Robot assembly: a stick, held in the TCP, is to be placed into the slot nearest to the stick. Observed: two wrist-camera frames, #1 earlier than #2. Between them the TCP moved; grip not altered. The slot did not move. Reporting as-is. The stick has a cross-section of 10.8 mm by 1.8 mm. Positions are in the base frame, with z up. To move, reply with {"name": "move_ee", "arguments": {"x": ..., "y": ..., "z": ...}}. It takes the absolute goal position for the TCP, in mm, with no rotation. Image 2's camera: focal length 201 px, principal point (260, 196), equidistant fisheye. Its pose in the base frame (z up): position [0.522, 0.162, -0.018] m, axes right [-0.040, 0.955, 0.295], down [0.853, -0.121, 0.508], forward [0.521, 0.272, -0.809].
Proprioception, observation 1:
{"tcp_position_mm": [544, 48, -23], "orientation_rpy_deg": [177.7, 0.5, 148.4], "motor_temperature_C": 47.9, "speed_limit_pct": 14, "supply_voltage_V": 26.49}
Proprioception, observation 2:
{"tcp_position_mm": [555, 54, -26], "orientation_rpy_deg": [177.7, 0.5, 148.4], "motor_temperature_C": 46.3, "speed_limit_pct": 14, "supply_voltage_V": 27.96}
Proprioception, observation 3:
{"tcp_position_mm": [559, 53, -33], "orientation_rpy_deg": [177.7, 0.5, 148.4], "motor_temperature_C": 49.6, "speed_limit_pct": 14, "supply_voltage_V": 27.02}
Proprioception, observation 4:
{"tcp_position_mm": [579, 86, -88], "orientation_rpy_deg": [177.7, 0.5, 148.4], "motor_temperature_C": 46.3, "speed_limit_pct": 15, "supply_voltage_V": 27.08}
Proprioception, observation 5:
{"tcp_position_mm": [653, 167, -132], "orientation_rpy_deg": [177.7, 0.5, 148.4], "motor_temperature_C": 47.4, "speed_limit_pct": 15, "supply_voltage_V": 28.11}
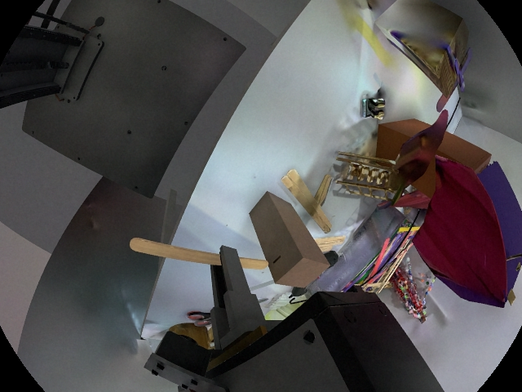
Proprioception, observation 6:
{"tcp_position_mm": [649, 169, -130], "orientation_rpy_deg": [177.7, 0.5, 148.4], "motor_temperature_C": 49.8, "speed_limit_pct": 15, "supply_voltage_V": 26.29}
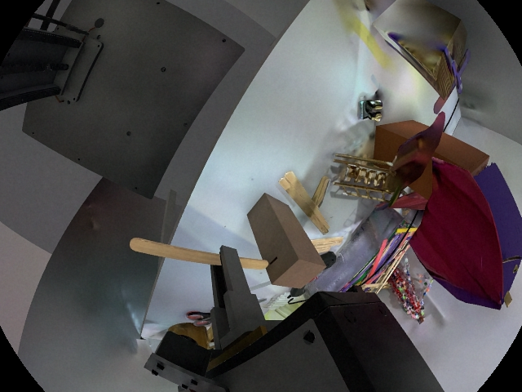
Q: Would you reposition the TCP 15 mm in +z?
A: {"name": "move_ee", "arguments": {"x": 649, "y": 169, "z": -115}}
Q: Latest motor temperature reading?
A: 49.8 C
